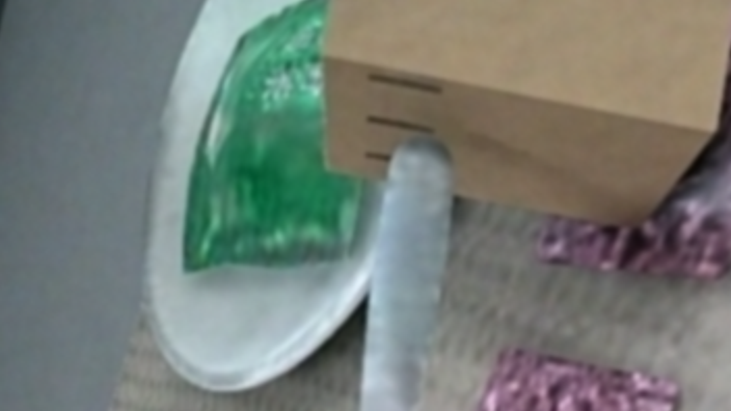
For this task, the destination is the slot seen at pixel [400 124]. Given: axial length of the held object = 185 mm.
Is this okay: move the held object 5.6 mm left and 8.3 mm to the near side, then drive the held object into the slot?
Not yet. That move goes the wrong way. Swing the held object's rear end 19° to the far side, pivoting on its leading end. Move the held object 5.6 mm left and 8.3 mm to the far side. Then guide it straight in.
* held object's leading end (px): x=427, y=137
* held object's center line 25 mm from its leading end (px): x=412, y=241
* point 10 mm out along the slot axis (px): x=392, y=173
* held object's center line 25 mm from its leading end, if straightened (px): x=406, y=264
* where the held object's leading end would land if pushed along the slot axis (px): x=431, y=108
